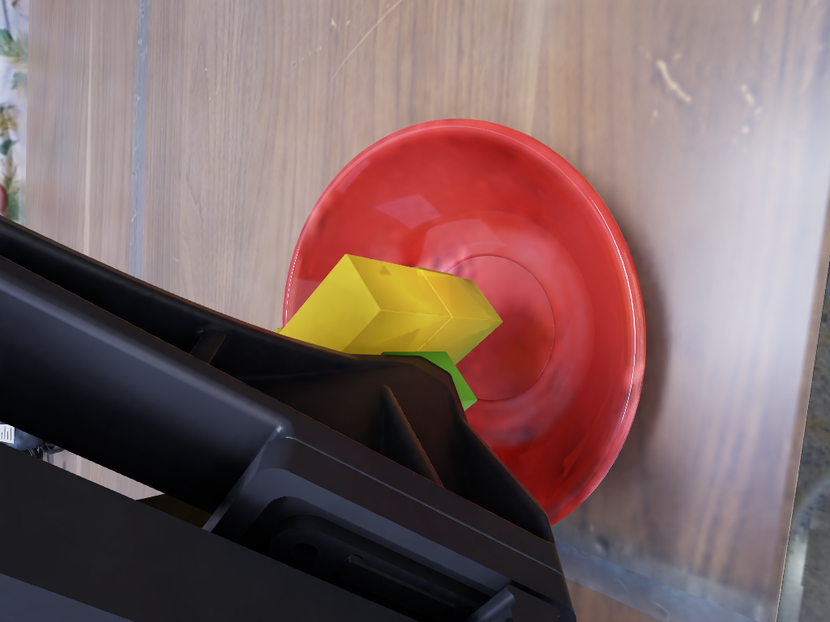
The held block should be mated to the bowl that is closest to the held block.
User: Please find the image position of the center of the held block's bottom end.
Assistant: [428, 356]
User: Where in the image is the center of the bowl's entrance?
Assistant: [418, 333]
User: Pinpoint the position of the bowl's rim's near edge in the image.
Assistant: [625, 305]
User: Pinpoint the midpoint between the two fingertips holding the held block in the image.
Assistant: [396, 406]
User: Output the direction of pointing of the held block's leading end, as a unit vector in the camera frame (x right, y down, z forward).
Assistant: [0.60, 0.06, 0.80]
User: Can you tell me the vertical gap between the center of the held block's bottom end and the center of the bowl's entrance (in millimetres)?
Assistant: 3.7 mm
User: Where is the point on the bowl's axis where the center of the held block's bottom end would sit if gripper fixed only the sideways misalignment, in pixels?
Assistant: [412, 334]
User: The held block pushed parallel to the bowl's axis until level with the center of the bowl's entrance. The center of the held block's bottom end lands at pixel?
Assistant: [434, 355]
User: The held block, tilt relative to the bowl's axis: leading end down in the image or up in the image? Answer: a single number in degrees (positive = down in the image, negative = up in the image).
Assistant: +4
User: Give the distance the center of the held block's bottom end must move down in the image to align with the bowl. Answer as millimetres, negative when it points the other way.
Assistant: -8.9
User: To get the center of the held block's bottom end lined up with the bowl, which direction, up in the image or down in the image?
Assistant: Up
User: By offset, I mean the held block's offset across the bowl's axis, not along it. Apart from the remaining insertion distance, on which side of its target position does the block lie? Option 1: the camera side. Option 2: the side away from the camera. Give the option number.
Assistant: 1
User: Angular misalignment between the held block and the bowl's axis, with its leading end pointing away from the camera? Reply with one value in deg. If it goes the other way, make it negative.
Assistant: 0
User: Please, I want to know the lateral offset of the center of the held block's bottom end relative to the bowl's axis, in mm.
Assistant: 10.8 mm
